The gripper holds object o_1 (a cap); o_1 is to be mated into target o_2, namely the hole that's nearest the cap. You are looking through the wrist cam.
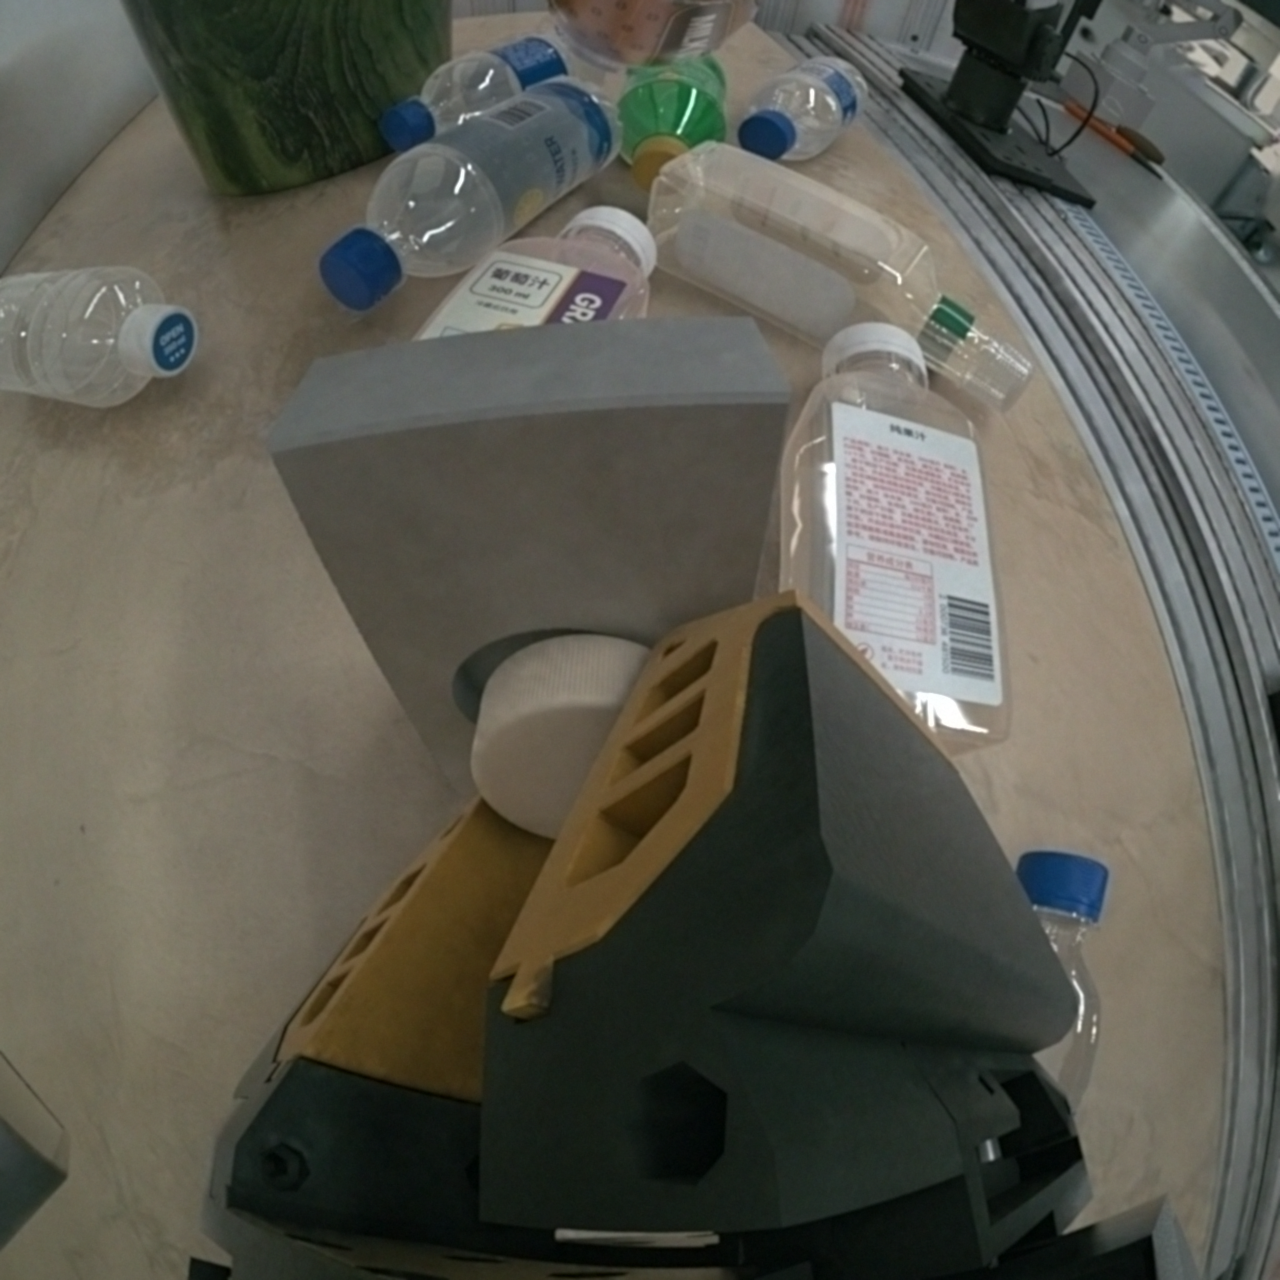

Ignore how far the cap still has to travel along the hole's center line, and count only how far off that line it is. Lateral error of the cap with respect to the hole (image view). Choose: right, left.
Right

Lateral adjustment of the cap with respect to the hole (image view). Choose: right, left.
Left

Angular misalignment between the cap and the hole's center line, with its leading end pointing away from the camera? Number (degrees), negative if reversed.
13

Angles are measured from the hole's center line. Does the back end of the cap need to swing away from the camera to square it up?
Yes

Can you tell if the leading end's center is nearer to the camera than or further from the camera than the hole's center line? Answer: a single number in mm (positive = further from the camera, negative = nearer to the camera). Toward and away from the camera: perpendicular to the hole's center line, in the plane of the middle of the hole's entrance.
0

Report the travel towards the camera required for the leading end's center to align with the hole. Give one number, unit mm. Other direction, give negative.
0

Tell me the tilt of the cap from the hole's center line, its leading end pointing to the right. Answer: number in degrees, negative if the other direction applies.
5

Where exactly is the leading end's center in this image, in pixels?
(590, 718)

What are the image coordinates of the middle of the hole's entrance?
(560, 695)

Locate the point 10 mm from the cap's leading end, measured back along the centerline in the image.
(587, 765)

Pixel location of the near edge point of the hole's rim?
(555, 628)

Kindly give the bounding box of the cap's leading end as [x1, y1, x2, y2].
[483, 634, 698, 785]

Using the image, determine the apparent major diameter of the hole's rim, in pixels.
217 px

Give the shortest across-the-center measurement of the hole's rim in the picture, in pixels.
117 px

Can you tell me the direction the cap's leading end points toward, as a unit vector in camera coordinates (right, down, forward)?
[-0.01, -0.63, 0.77]

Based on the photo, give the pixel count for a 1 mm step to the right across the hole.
5.9

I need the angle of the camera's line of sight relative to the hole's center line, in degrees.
58°

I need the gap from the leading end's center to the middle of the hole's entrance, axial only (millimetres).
4 mm

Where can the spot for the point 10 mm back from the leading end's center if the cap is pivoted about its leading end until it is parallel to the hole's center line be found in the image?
(593, 773)

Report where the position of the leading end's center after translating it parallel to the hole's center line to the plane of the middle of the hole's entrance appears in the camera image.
(589, 696)

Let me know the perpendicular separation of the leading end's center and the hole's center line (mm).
5 mm
